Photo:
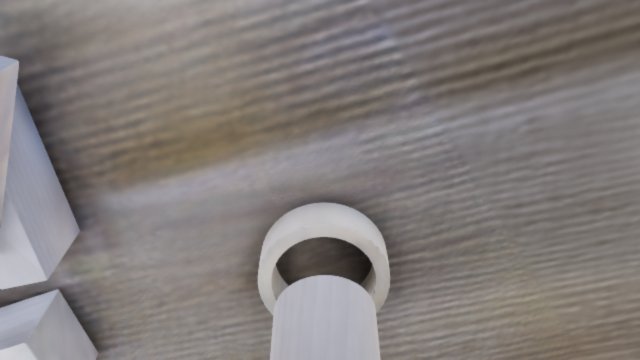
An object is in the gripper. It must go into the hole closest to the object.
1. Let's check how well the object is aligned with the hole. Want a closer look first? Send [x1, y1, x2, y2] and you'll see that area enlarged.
[220, 170, 410, 360]
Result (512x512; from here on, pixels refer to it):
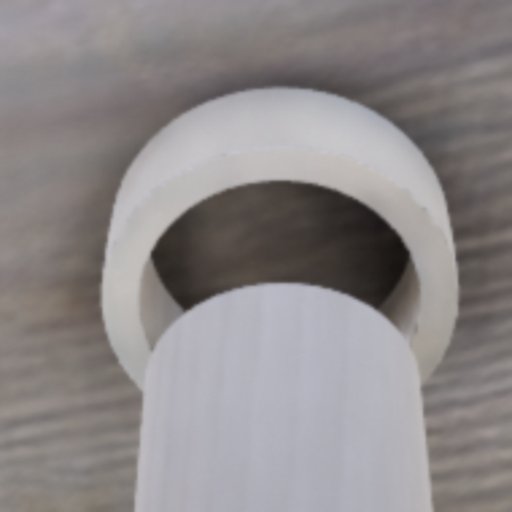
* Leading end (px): (282, 388)
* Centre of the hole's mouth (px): (279, 302)
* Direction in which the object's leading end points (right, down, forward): [0.00, -0.54, 0.84]
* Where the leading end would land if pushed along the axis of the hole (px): (282, 318)
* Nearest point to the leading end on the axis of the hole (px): (279, 371)

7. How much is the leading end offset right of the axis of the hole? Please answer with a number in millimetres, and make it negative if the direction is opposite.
0.3

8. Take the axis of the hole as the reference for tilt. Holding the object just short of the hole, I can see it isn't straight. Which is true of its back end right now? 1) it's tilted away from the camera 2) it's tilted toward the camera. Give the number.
1

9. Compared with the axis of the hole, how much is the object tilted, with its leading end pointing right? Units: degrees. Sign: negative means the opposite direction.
-0.3

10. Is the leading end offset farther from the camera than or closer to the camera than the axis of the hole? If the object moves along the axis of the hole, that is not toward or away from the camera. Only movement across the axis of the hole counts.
Farther

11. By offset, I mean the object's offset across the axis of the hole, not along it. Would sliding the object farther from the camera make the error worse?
Yes
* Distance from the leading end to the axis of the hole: 2.2 mm
